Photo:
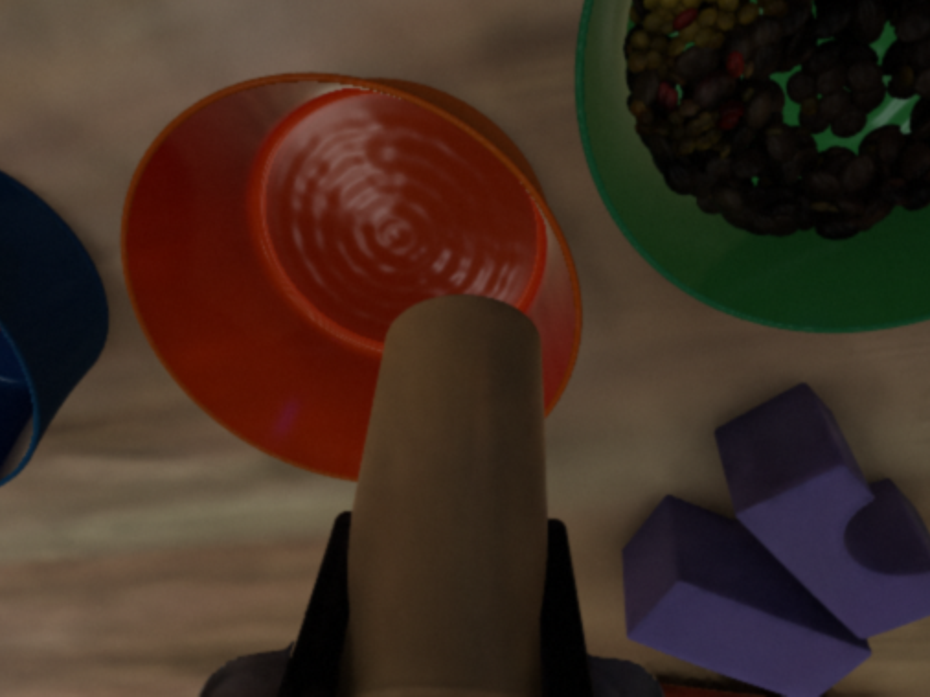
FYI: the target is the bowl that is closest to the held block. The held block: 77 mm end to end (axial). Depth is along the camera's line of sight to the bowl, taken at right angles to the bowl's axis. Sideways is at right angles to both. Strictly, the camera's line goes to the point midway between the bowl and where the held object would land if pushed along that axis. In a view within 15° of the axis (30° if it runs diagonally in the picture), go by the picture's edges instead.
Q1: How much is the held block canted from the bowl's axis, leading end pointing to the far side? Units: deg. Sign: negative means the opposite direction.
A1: -11
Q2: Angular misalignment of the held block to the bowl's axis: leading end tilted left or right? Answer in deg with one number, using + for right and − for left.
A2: -14
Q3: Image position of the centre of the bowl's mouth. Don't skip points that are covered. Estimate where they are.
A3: (347, 311)
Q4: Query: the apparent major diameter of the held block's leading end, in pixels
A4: 155
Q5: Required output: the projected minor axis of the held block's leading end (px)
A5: 99
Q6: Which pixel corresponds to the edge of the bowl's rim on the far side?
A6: (286, 456)
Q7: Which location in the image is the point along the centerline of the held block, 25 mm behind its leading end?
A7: (460, 435)
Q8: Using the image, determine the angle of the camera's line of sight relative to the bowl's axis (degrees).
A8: 38
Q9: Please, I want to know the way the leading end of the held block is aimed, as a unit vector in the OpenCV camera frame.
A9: [-0.04, -0.68, 0.73]
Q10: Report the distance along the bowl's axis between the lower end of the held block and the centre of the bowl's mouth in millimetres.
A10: 7 mm
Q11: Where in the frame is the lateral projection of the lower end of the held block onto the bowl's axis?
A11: (337, 326)
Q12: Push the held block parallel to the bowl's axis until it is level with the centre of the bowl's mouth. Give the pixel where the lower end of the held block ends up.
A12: (468, 330)
